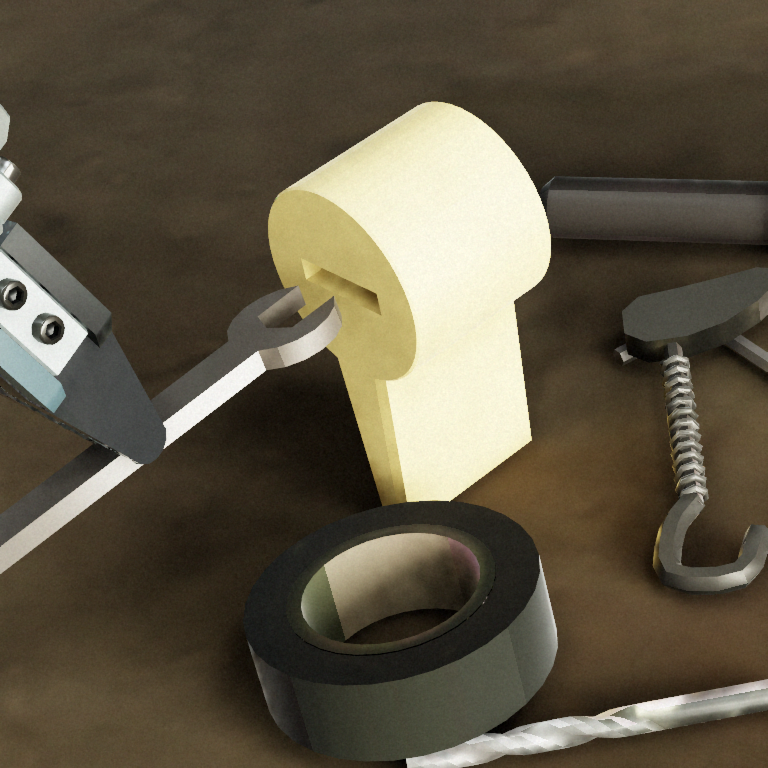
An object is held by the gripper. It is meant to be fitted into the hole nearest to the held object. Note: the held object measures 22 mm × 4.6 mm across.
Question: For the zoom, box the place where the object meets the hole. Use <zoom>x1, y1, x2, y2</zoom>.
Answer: <zoom>120, 120, 580, 580</zoom>
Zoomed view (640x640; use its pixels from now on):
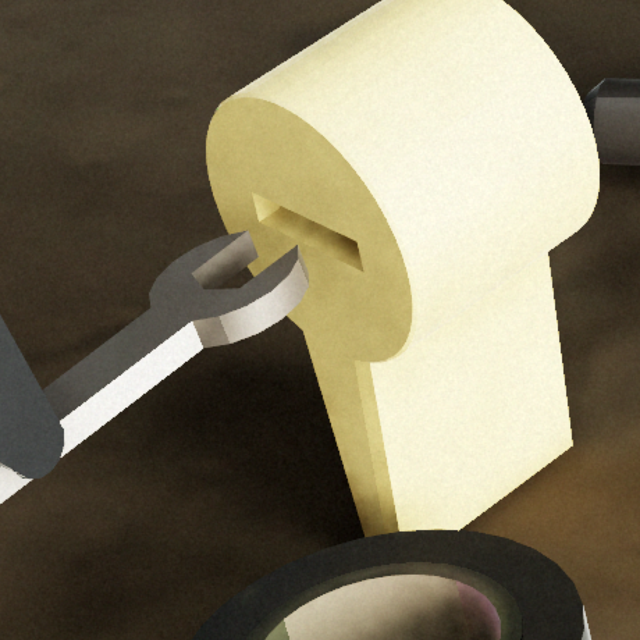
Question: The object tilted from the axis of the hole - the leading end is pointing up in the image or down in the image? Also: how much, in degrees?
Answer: Up, 3 degrees
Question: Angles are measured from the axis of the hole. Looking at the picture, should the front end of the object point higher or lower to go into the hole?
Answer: lower
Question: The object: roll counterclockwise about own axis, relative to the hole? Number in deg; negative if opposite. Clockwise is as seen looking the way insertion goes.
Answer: 8
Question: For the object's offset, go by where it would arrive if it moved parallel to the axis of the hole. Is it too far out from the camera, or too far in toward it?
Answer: Too far in toward the camera, 2.1 mm.
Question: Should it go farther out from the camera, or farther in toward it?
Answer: Farther out from the camera, 2.1 mm.
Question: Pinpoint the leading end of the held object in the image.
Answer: (278, 250)
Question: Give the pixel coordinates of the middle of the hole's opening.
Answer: (307, 231)
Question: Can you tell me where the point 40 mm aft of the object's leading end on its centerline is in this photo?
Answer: (66, 412)
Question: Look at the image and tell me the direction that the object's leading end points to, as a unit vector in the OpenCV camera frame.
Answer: [0.70, -0.56, 0.45]
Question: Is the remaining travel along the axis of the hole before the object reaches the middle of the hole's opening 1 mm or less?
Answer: No
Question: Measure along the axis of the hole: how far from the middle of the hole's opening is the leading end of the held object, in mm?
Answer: 6.6 mm
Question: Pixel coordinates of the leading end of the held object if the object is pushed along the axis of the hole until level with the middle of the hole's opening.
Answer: (312, 227)
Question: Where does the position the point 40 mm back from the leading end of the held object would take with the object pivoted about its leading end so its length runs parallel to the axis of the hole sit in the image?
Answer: (58, 397)
